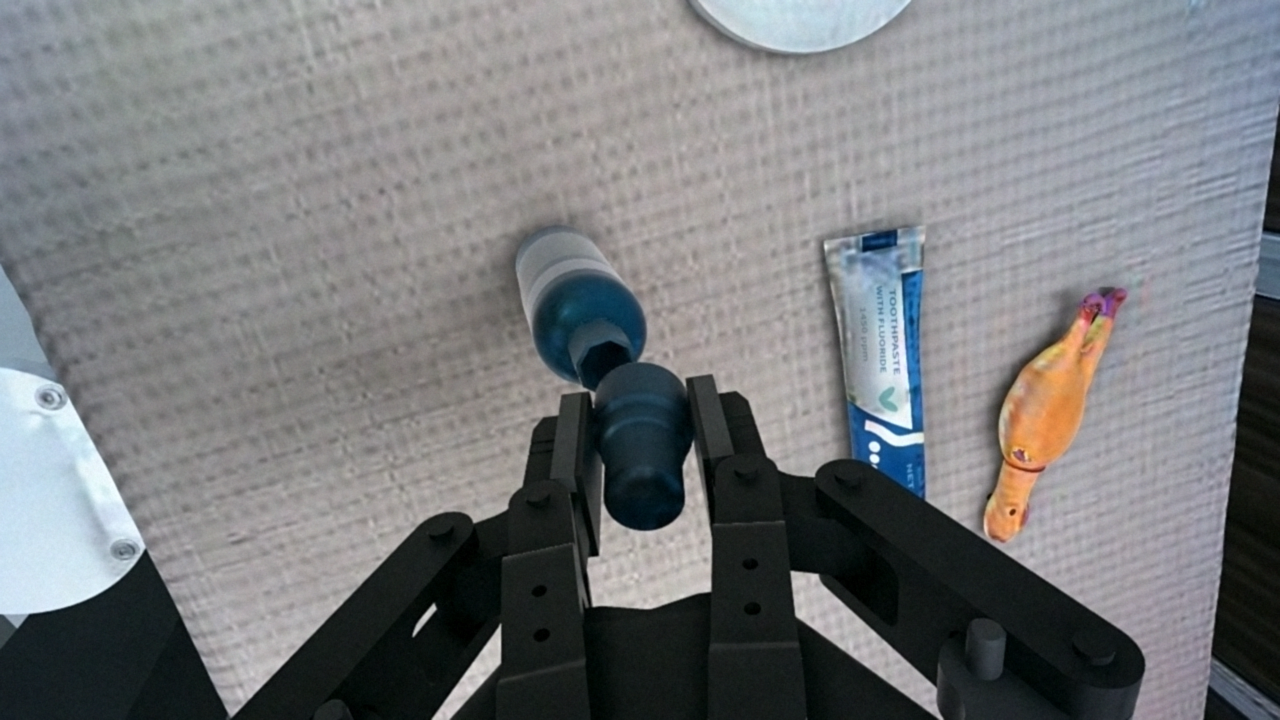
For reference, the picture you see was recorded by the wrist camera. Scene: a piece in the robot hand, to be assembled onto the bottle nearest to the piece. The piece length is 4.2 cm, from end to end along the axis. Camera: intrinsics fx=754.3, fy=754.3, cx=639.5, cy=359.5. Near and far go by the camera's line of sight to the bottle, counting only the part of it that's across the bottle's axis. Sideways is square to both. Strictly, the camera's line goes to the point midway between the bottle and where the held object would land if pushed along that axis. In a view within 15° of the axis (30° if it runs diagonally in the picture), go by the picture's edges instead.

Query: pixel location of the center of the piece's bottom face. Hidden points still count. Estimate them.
(641, 401)
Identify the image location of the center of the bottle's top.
(607, 366)
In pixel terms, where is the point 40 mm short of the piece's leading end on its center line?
(649, 497)
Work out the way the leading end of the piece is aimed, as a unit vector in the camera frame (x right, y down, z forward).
[-0.04, -0.46, 0.89]
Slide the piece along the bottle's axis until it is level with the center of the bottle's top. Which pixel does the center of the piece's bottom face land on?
(620, 363)
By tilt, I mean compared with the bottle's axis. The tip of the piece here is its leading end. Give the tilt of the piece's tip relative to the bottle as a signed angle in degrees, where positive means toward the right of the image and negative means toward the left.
+12°
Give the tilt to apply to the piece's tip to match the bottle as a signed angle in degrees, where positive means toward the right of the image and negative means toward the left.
-12°
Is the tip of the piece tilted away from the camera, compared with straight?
No
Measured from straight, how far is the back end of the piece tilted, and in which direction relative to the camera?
3°, away from the camera
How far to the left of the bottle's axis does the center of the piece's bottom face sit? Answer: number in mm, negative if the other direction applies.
-4
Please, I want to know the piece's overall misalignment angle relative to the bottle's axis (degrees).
12 degrees
